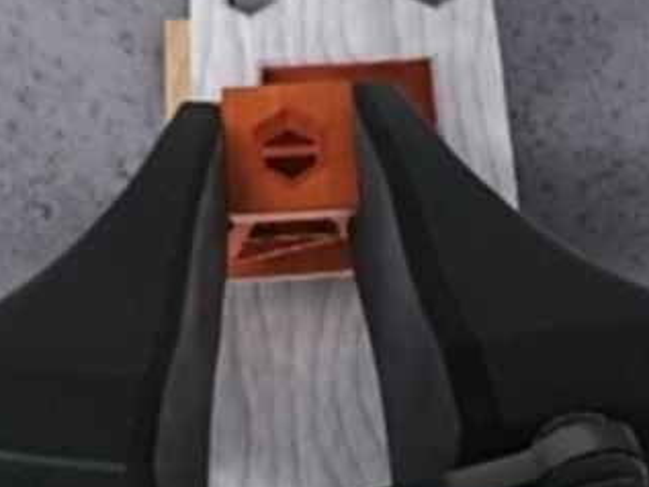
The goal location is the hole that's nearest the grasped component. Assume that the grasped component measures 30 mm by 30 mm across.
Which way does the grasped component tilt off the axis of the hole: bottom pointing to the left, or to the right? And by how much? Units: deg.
0°

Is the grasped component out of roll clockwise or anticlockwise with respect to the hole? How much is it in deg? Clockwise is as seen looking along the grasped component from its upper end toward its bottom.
Anticlockwise, 1°

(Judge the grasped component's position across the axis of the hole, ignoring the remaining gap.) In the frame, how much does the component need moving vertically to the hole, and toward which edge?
8.7 mm, toward the top edge

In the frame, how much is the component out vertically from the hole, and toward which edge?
8.7 mm, toward the bottom edge

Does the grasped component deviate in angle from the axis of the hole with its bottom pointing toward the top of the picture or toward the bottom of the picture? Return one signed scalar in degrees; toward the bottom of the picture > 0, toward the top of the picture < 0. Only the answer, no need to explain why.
2

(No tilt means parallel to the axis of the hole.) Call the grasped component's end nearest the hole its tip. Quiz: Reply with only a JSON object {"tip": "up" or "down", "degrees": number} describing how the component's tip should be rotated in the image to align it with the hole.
{"tip": "up", "degrees": 2}

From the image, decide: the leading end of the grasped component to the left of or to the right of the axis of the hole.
Left

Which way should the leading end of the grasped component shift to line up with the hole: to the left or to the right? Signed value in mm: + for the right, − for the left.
11.3

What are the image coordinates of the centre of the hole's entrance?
[353, 144]

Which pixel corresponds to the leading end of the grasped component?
[288, 192]

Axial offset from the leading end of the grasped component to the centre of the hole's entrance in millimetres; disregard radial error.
Unclear when looking along the axis: about 0 to 15 mm. A side view would help.

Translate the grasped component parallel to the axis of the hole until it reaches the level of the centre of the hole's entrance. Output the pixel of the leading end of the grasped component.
[288, 193]
